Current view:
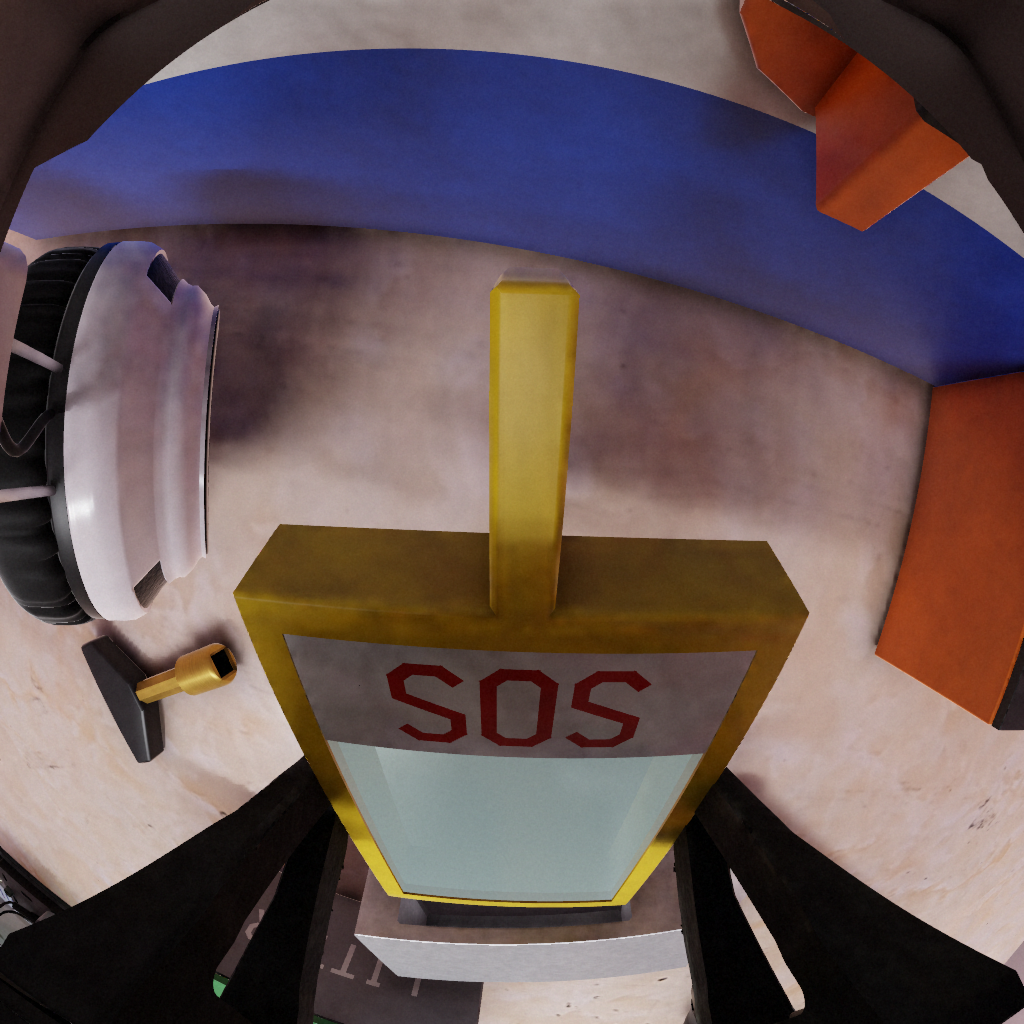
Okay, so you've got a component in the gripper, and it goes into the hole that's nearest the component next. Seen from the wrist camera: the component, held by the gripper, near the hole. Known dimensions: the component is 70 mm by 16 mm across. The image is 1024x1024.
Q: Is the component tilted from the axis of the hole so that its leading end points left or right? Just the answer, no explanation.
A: left
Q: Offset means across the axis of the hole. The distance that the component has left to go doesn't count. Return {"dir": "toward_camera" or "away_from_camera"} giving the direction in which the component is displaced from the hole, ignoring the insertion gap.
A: {"dir": "away_from_camera"}
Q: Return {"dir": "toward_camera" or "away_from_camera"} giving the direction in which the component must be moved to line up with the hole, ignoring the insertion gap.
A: {"dir": "toward_camera"}
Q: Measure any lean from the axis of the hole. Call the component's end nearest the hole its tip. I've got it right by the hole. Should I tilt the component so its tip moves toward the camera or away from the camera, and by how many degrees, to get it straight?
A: Tip toward the camera, 9°
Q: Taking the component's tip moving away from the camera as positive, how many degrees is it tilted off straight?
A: 9°
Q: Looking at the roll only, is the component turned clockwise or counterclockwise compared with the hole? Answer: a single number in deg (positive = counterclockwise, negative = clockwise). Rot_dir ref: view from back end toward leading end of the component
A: -1
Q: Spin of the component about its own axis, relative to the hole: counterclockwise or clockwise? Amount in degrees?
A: 1 deg clockwise
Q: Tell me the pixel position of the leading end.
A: (508, 883)
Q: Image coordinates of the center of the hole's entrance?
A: (512, 904)
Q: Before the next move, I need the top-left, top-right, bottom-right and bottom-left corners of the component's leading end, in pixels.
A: (394, 849), (624, 858), (628, 905), (386, 896)
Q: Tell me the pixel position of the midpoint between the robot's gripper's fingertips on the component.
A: (513, 768)
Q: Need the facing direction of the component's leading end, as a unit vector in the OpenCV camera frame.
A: [-0.02, 0.85, 0.52]
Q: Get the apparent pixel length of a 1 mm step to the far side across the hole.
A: 2.7
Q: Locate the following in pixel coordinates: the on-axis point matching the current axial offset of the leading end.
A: (508, 889)
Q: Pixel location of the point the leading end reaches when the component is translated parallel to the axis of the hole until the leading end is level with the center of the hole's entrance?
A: (512, 897)
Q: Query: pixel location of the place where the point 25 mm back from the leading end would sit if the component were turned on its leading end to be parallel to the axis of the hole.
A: (497, 844)
